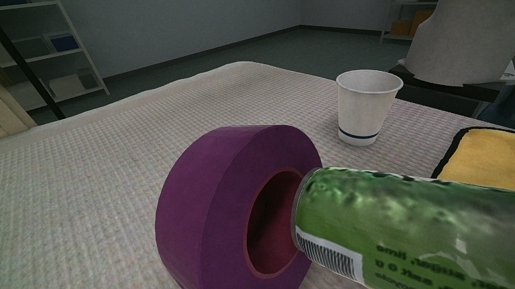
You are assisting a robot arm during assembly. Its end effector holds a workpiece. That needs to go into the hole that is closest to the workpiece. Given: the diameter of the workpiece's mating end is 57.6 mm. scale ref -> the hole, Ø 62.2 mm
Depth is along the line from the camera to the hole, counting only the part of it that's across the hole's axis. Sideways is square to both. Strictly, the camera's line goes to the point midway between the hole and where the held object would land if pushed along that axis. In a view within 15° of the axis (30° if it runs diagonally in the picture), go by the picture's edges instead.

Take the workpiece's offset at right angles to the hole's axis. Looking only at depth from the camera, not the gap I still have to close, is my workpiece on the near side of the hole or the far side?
It's on the far side.
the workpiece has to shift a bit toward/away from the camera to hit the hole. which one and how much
toward, 10.5 mm
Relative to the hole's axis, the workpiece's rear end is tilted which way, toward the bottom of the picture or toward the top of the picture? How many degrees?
1 deg down
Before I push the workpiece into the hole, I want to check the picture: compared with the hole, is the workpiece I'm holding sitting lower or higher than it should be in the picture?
higher
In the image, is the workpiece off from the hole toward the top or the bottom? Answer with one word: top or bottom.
top
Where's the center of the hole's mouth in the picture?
[282, 220]
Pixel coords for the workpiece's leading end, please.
[313, 208]
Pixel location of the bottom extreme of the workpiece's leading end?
[302, 251]
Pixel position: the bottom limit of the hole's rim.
[268, 274]
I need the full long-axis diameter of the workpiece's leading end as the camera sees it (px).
85
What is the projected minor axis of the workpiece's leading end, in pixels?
37
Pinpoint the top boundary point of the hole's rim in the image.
[295, 172]
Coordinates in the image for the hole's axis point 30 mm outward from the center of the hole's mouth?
[329, 237]
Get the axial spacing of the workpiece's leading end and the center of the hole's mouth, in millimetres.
12.4
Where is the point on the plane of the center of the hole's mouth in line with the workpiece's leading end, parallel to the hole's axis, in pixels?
[296, 203]
